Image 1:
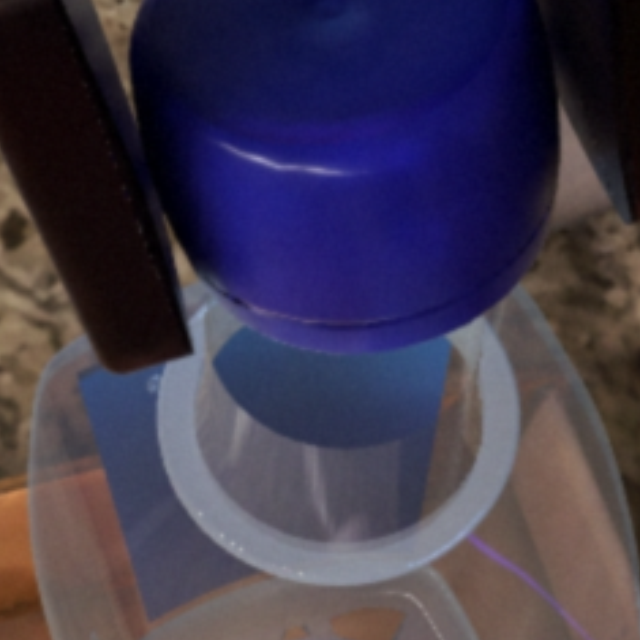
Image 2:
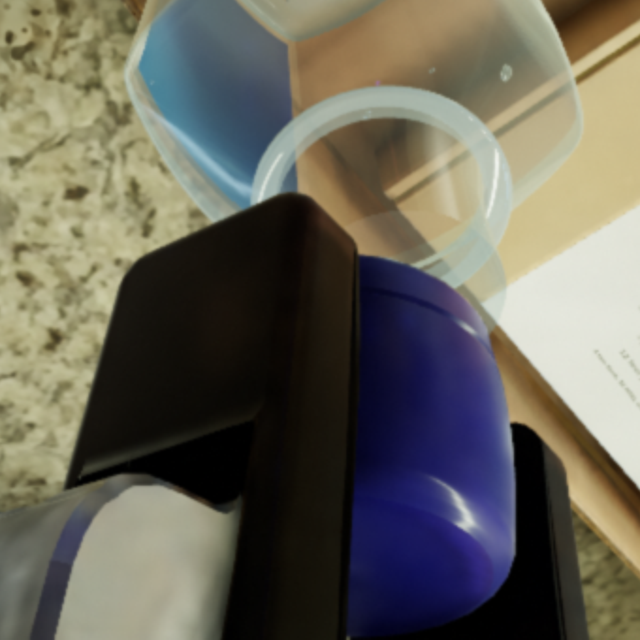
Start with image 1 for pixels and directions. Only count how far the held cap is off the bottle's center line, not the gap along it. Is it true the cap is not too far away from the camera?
No

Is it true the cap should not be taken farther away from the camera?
Yes

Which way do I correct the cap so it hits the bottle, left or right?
left

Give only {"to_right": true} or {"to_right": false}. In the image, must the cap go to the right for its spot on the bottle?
{"to_right": false}

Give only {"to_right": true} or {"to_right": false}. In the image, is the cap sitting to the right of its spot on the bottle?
{"to_right": true}

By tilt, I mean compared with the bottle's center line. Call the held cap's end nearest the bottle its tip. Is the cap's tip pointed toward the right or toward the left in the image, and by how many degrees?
Toward the right, 10°

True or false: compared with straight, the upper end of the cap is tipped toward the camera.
False
